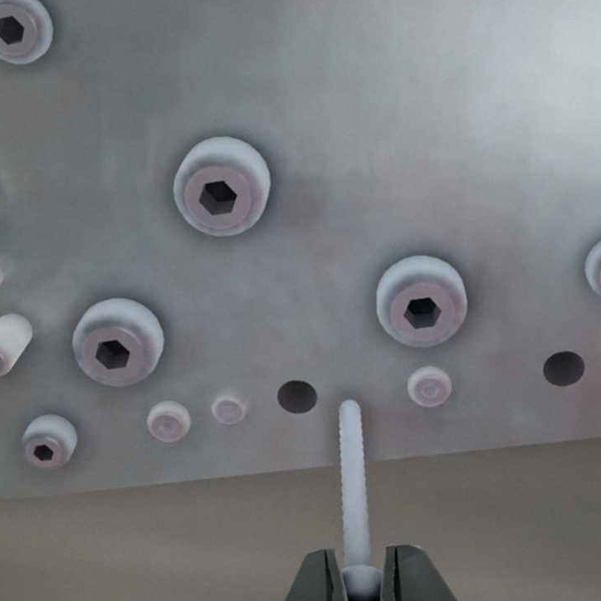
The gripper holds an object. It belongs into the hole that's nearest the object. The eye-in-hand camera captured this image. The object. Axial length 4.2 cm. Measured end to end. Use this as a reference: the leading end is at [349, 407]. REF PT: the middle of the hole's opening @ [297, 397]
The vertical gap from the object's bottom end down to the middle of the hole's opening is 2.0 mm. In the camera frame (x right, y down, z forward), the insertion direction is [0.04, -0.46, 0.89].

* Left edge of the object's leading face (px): [338, 406]
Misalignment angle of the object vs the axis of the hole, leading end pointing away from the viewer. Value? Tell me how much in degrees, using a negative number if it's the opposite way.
+1
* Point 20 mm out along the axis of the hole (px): [285, 481]
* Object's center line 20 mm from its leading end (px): [354, 491]
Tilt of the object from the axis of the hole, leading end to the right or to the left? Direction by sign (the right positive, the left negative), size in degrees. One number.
-3
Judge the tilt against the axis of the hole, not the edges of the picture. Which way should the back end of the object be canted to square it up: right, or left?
It should be canted left.
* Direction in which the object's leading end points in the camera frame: [-0.02, -0.44, 0.90]
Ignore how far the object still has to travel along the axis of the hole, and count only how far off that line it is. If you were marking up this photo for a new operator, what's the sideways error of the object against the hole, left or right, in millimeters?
Right, 8.1 mm
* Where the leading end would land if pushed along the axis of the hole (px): [349, 399]
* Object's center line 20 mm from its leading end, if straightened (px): [345, 494]
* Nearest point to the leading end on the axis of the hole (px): [296, 404]
